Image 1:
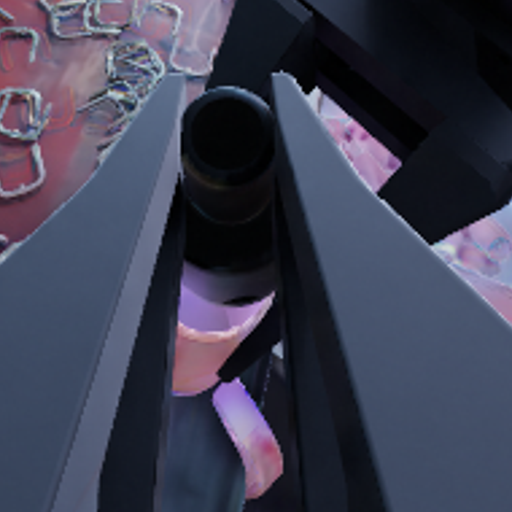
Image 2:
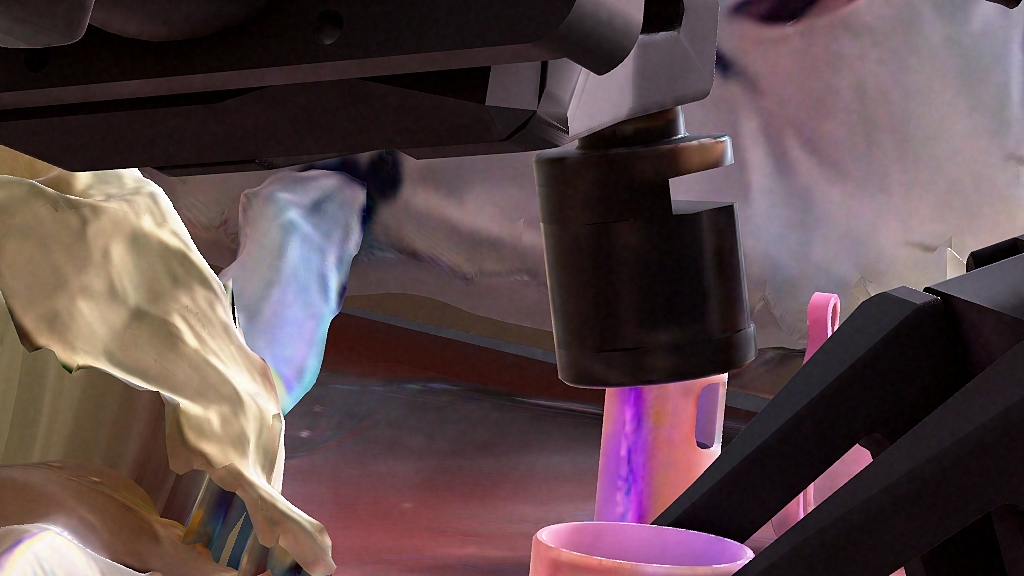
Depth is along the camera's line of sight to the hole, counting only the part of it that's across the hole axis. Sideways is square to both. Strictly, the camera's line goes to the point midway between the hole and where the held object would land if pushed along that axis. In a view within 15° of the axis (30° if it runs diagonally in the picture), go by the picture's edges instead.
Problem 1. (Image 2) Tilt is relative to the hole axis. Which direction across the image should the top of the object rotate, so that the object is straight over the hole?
Right
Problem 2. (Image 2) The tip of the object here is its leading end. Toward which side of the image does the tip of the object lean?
Right
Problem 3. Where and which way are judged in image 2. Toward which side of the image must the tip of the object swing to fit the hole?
Left
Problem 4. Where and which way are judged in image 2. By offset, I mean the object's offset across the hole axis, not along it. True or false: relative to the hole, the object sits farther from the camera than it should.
False
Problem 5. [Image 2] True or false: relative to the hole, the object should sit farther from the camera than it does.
True
